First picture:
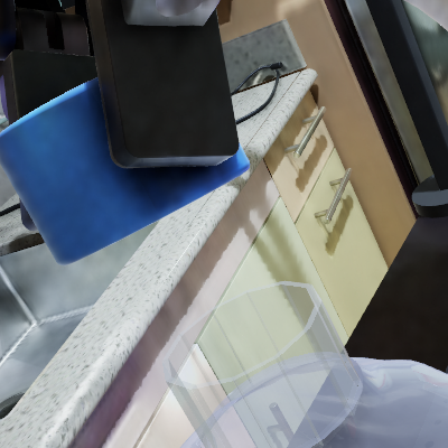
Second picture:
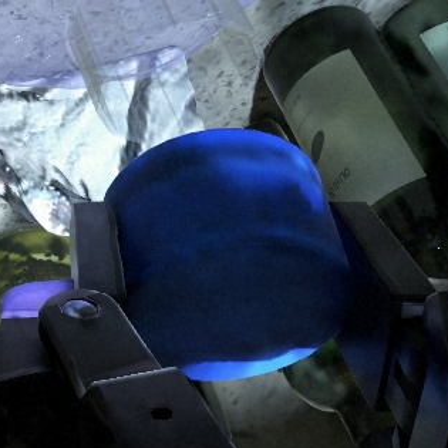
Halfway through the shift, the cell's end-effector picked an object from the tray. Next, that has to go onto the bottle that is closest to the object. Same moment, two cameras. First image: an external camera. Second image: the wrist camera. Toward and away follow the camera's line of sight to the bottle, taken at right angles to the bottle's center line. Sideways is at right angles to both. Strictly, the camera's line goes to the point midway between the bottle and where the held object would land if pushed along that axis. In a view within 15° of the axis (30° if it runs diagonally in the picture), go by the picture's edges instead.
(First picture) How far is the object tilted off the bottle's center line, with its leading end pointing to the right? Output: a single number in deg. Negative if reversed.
0
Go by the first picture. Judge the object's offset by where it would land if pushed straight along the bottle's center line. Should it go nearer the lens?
Yes
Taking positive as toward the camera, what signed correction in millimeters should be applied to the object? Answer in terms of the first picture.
+3.2 mm
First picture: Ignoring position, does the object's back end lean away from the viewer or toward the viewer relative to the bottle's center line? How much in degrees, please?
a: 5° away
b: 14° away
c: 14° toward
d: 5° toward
b
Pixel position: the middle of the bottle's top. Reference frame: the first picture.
(240, 331)
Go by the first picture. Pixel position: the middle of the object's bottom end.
(158, 217)
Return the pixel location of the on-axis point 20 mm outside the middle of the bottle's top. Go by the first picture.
(197, 251)
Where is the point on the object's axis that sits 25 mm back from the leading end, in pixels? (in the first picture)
(95, 102)
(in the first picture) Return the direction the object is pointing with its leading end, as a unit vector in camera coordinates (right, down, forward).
[0.46, 0.88, 0.15]
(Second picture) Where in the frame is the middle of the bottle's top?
(180, 86)
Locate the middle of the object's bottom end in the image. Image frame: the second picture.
(207, 205)
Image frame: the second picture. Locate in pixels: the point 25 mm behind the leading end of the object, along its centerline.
(230, 312)
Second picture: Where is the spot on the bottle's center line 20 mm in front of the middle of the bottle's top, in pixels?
(215, 160)
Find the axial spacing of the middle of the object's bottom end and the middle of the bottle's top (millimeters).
28.8 mm
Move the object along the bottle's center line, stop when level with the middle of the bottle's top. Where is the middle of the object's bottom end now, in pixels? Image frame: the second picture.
(158, 95)
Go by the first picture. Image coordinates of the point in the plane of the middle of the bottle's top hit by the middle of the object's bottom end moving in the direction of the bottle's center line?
(222, 334)
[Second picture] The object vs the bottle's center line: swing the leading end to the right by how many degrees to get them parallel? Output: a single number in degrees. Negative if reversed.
-9
